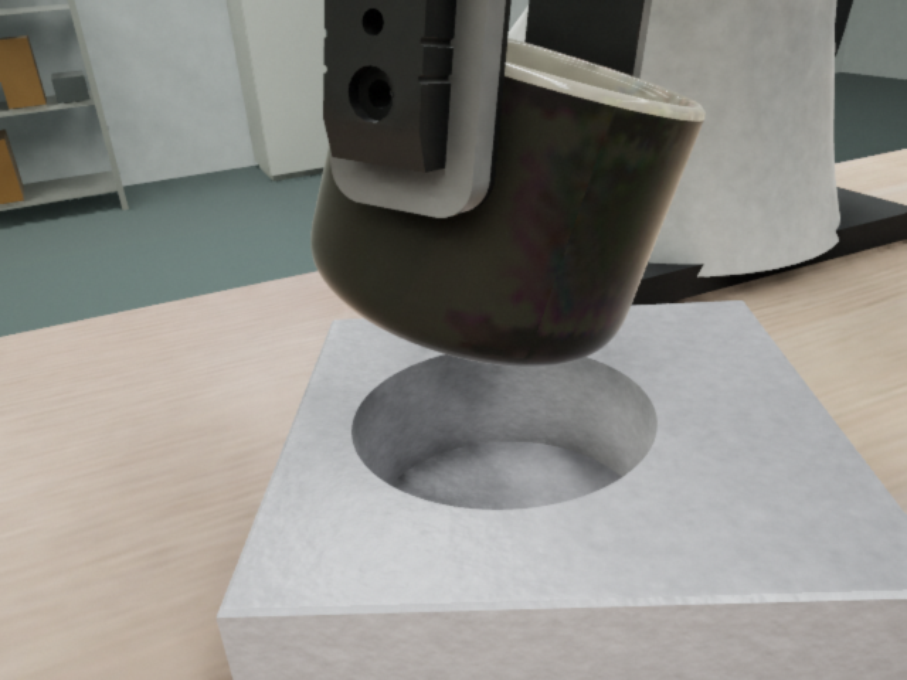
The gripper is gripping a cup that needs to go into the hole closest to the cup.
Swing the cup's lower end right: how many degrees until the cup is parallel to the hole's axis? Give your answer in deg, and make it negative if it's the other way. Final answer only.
18.7
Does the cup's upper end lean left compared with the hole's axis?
no
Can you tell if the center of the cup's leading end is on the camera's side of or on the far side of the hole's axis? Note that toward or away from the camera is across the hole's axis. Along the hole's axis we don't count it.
camera's side
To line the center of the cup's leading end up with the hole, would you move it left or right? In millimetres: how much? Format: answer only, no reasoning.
right, 7 mm
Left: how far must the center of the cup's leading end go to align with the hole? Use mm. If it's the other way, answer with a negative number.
-7
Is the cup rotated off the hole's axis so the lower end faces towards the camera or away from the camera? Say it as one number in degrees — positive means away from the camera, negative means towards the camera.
-0.8
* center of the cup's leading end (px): [459, 301]
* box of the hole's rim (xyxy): [352, 346, 657, 509]
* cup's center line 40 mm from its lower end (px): [524, 82]
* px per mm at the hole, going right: 5.0
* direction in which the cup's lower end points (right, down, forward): [-0.26, 0.87, 0.42]
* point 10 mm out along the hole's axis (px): [500, 370]
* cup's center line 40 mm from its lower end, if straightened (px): [444, 74]
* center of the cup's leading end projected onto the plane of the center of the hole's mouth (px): [467, 421]
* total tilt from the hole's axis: 18.7 deg
